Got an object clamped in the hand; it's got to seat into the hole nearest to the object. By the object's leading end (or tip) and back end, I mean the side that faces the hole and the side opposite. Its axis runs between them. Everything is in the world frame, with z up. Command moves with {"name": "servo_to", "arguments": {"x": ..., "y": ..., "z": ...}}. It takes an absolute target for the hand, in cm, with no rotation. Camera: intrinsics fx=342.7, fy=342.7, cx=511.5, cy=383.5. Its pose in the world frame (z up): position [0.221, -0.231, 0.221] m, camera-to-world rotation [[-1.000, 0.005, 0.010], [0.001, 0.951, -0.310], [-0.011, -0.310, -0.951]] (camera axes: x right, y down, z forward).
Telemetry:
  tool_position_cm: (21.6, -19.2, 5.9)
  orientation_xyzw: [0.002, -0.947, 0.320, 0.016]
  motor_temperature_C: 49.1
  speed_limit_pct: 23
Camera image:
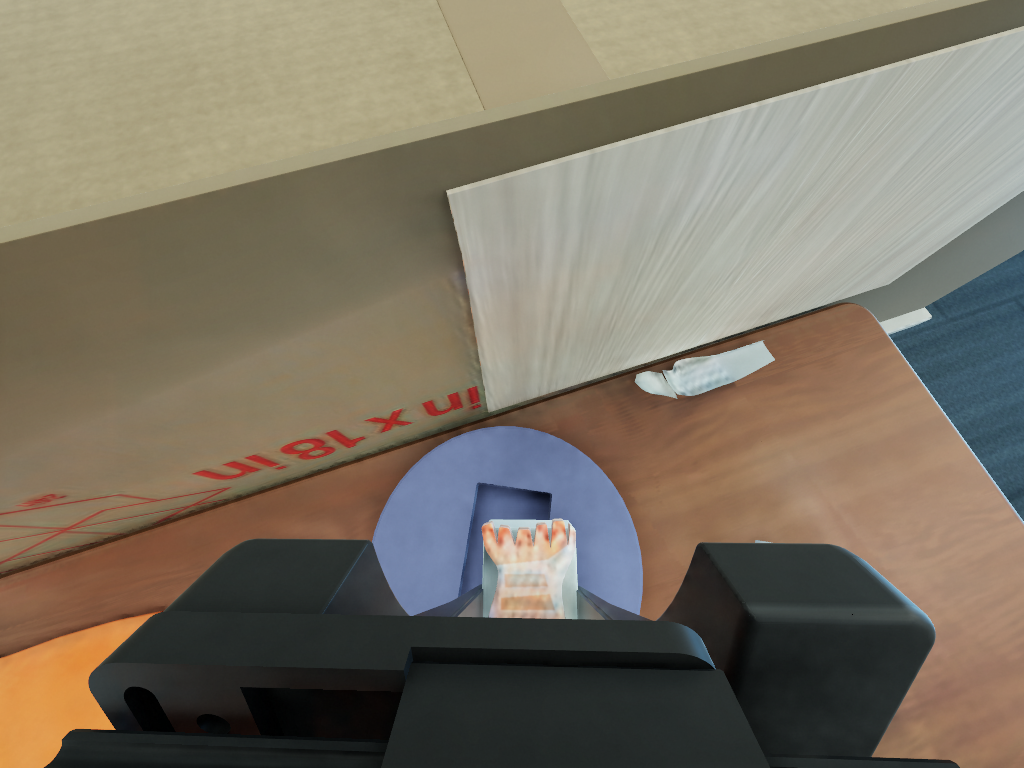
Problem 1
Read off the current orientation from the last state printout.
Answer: [0.002, -0.947, 0.320, 0.016]
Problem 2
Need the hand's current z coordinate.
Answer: 5.9
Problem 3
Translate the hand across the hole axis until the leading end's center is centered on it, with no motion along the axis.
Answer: {"name": "servo_to", "arguments": {"x": 22.7, "y": -20.5, "z": 5.9}}
